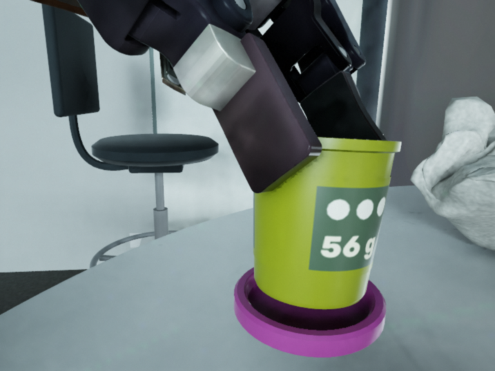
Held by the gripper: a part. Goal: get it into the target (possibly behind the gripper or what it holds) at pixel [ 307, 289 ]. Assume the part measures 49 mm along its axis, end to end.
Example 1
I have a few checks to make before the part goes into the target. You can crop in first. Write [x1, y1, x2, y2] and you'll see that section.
[170, 81, 460, 371]
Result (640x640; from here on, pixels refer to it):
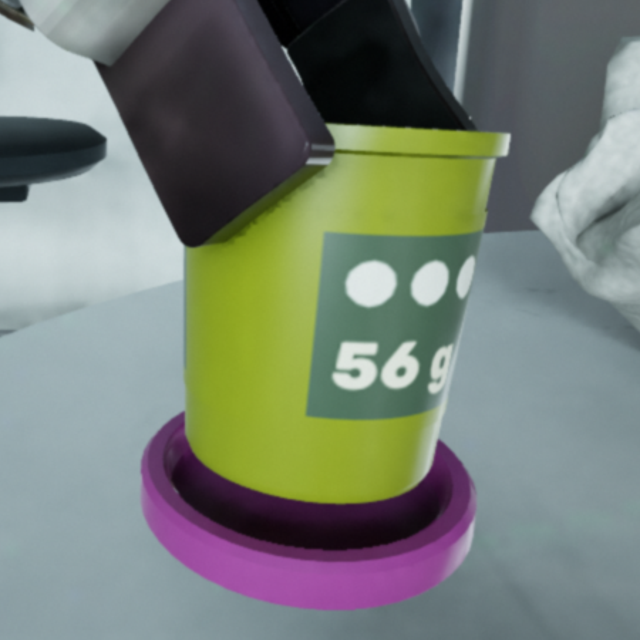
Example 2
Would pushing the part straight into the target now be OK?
Not yet. Tilt the part's tail end 6 degrees toward the viewer, pivoting on its lower end. Then guide it straight in.
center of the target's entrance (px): [303, 460]
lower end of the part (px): [304, 446]
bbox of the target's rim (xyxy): [167, 398, 449, 546]
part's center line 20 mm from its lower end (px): [315, 320]
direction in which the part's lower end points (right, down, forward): [-0.05, 0.99, 0.15]
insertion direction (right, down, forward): [-0.01, 0.97, 0.25]
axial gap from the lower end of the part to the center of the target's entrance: 2 mm
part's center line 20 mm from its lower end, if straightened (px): [311, 324]
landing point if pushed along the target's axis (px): [304, 459]
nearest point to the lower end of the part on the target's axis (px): [304, 447]
